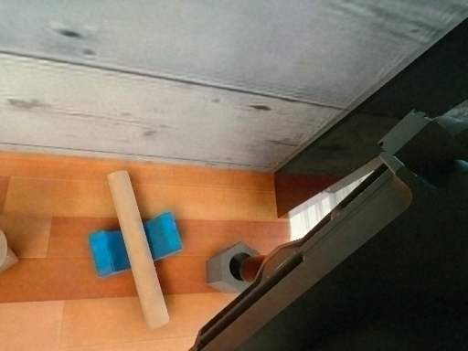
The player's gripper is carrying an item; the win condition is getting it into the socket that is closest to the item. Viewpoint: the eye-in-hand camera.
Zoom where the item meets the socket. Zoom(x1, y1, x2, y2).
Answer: zoom(200, 220, 300, 320)
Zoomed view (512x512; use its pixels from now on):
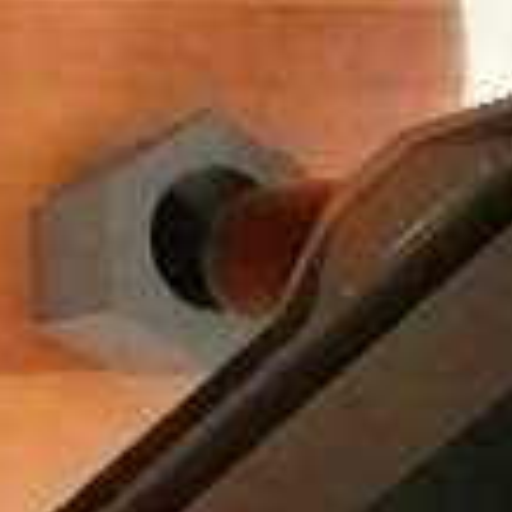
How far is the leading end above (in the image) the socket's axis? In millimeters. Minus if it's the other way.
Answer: -3.9
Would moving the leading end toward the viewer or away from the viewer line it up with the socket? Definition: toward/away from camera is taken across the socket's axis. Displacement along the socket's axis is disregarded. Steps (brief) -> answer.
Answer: Leading end at (259, 258), socket at (217, 237)
Gap along the axis ≈ 3.4 mm
Pushed straight in, it lands at (250, 260)
Its miss has a component of 27.4 px away from the viewer
Scale that way ≈ 6.69 px/mm
Offset = 27.4 / 6.69 = 4.1 mm
Answer: toward
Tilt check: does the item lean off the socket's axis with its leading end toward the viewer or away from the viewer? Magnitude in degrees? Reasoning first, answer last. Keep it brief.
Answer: Leading end at (259, 258)
10 mm back along its center line: (285, 255)
If it were straight, that would be at (287, 252)
The difference has a component of 2.7 px toward the viewer
At about 6.97 px/mm, that's 2.7 / 6.97 = 0.4 mm
Its tail end leans asin(0.4 / 10) = 2° that way, so its leading end points away from the viewer
Answer: 2 deg away
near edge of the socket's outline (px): (151, 252)
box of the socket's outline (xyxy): [150, 165, 283, 312]
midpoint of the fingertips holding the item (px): (441, 215)
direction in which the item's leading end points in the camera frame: [-0.29, 0.31, 0.91]
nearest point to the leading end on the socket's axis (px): (226, 235)
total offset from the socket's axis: 5.7 mm
